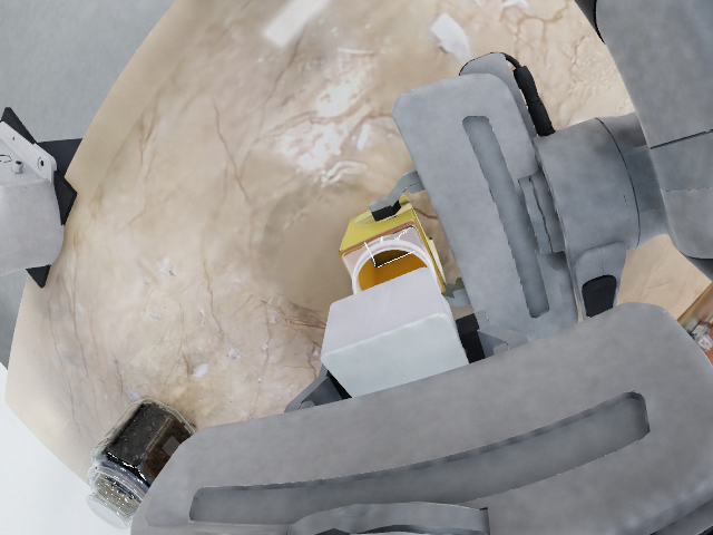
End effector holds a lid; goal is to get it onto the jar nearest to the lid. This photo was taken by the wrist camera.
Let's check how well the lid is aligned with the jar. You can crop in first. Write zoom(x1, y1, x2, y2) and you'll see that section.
zoom(260, 220, 490, 450)
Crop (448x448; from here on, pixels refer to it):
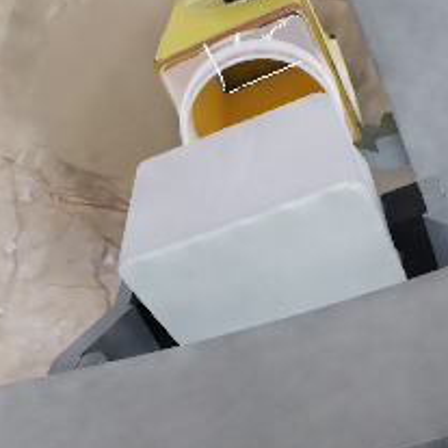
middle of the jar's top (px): [262, 131]
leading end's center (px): [268, 199]
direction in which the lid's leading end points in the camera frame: [0.00, -0.56, 0.83]
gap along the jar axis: 34 mm
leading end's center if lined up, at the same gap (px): [267, 183]
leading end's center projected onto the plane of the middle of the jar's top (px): [262, 145]
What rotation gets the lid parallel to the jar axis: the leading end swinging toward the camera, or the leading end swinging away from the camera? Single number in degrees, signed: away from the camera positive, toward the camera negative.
+15
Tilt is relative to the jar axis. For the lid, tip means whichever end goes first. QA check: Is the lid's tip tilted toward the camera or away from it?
The tip is tilted 15° toward the camera.
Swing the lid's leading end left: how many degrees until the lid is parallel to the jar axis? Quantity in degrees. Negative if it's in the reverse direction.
-2
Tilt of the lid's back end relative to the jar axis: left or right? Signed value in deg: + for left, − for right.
-2
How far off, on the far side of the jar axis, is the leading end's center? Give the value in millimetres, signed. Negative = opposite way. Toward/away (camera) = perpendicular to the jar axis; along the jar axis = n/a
+5
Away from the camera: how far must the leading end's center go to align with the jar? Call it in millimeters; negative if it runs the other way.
-5
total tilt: 15°
